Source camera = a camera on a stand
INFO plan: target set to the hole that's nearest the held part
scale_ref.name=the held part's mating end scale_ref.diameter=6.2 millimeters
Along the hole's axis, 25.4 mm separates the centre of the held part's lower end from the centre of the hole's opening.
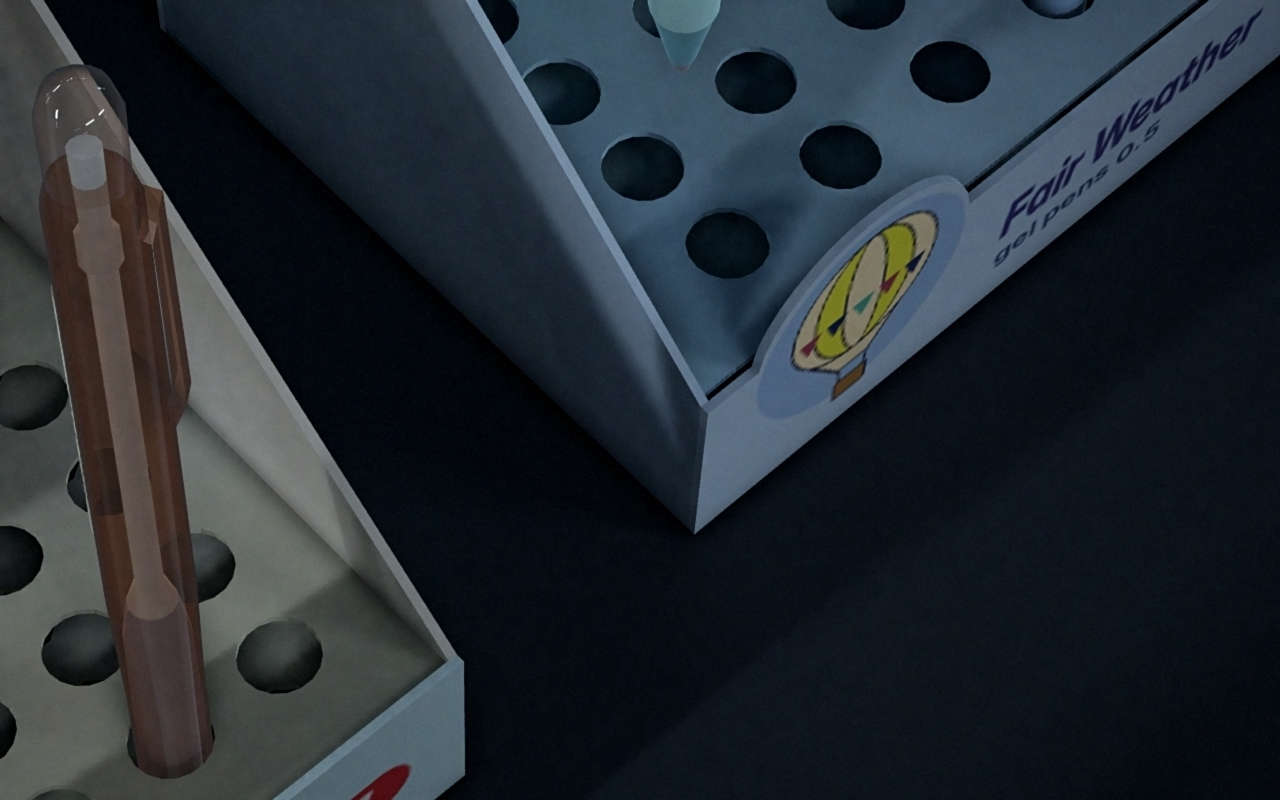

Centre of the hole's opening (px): (642, 166)
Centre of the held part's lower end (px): (681, 65)
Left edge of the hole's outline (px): (600, 164)
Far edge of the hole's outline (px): (644, 131)
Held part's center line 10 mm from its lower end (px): (683, 20)
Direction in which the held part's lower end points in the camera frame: [-0.01, 0.50, 0.87]
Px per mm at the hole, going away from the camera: 6.0
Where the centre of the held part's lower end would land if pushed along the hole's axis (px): (674, 170)
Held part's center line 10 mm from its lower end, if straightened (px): (684, 20)
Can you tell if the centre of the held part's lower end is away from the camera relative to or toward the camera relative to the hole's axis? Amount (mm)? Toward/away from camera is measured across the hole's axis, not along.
0 mm
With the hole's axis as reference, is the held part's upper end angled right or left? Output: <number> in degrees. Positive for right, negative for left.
-1
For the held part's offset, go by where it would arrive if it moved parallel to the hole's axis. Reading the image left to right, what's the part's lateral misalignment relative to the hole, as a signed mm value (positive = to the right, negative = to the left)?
+4 mm
